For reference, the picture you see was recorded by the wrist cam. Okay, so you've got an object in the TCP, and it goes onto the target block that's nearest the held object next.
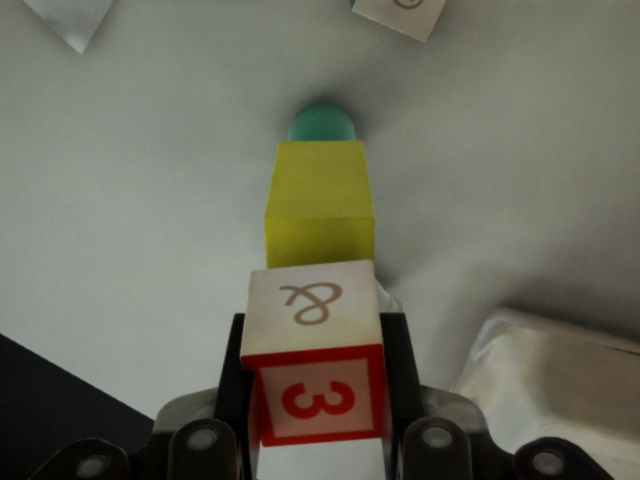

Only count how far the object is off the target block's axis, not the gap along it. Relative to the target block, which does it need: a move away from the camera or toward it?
toward

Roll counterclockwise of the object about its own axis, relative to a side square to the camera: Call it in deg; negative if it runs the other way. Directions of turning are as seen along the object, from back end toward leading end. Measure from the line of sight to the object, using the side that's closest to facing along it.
+6

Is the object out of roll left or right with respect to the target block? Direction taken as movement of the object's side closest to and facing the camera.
left

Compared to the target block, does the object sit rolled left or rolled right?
left

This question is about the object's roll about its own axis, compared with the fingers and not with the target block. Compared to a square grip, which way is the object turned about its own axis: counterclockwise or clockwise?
counterclockwise

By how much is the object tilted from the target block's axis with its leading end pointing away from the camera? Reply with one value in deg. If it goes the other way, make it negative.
-7

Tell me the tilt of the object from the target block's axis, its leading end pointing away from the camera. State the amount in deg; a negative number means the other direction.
-7
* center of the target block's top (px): (319, 266)
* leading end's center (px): (317, 310)
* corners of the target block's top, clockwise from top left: (262, 217), (375, 216), (373, 311), (268, 312)
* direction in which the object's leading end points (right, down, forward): [-0.01, -0.57, 0.82]
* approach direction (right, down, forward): [0.01, -0.46, 0.89]
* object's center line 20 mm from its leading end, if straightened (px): (316, 358)
